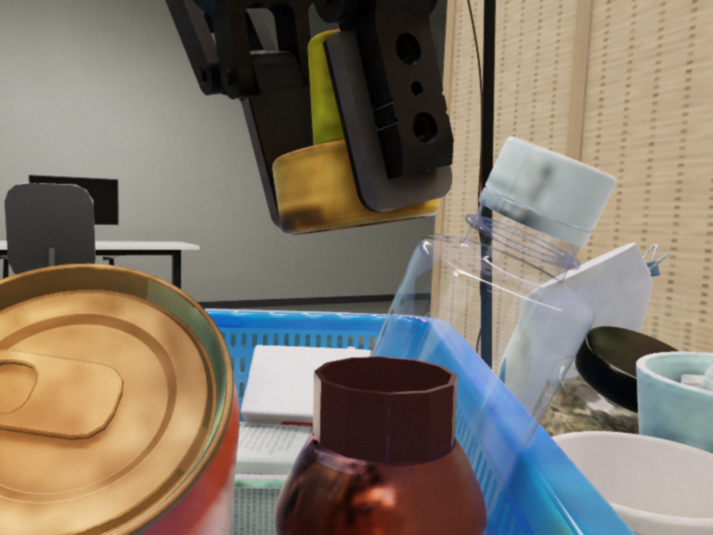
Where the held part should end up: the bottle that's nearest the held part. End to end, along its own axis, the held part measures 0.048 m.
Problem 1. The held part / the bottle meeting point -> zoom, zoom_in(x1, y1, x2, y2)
zoom_in(260, 170, 570, 480)
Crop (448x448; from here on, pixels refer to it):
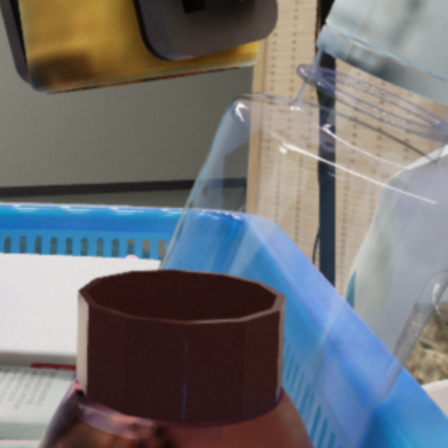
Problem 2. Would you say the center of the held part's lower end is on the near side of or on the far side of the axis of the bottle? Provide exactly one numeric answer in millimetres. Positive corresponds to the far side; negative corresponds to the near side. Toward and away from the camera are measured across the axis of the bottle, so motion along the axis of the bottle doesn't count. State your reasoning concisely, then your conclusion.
Bottom at [146, 80], bottle at [181, 293]
Gap along the axis ≈ 36.0 mm
Pushed straight on, it lands at [141, 278]
Its miss has a component of 13.3 px to the far side
Scale that way ≈ 1.4 px/mm
Offset = 13.3 / 1.4 = 9.5 mm
So: 9.5
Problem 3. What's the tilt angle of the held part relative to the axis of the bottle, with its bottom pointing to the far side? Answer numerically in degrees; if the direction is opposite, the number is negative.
-1
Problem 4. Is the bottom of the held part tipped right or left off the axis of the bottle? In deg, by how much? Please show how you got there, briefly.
Bottom at [146, 80]
10 mm back along its center line: [138, 24]
If it were straight, that would be at [147, 23]
The difference has a component of 9.0 px left
At about 5.62 px/mm, that's 9.0 / 5.62 = 1.6 mm
Its tail end leans asin(1.6 / 10) = 9° that way, so its bottom points right
So: Right, 9°
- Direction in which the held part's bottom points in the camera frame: [0.14, 0.99, 0.05]
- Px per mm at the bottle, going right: 5.9
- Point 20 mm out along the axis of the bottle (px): [185, 176]
